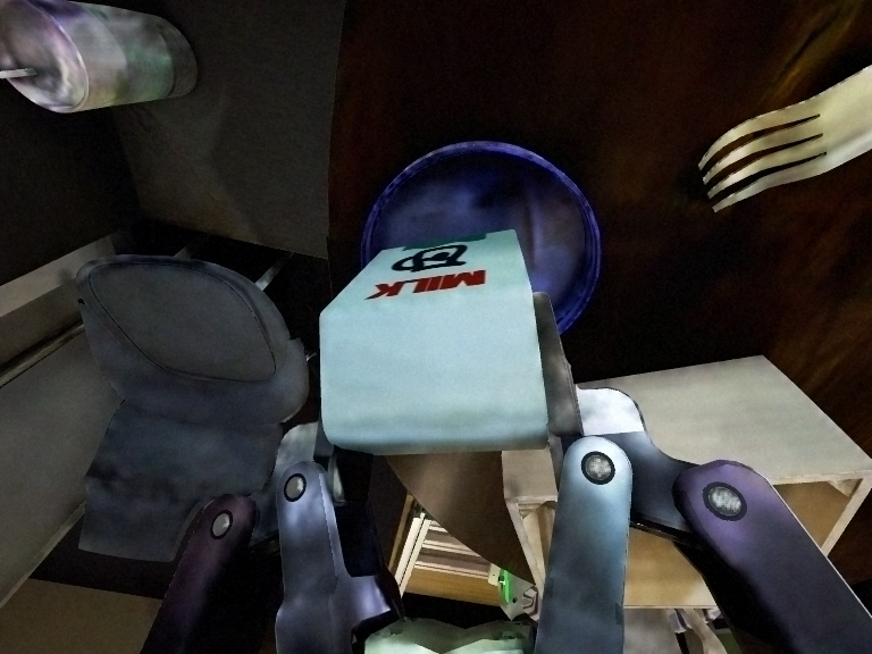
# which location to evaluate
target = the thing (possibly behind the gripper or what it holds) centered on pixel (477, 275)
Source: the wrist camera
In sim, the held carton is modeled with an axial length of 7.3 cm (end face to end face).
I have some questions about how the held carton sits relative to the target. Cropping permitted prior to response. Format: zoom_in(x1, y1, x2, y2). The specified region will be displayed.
zoom_in(210, 20, 690, 500)
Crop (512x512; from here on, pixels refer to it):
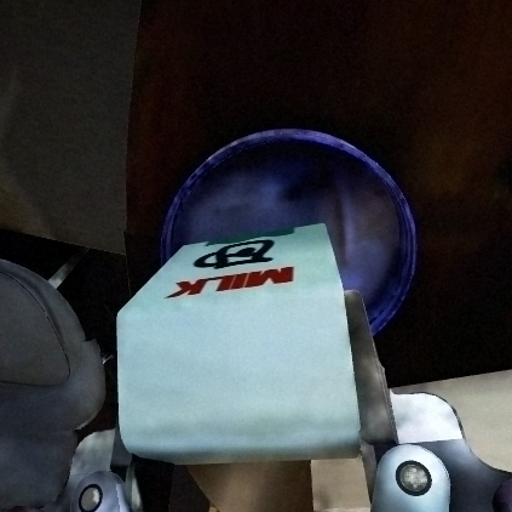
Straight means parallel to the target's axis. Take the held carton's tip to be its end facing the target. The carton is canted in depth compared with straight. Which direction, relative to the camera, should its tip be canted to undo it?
Toward the camera
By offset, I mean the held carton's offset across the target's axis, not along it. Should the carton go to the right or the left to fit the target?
It should go to the right.
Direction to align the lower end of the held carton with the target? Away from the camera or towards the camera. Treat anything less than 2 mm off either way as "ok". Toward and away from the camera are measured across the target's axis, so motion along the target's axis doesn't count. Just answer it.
Towards
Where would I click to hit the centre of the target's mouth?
(284, 272)
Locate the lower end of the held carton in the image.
(264, 298)
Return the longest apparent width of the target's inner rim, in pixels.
247
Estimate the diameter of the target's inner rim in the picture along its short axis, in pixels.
224
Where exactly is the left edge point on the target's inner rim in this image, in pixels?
(165, 271)
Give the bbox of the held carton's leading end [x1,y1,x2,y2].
[182, 220, 339, 360]
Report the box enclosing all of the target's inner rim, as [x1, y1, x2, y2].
[164, 139, 411, 363]
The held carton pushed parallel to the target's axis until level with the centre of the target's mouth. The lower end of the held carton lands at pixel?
(265, 289)
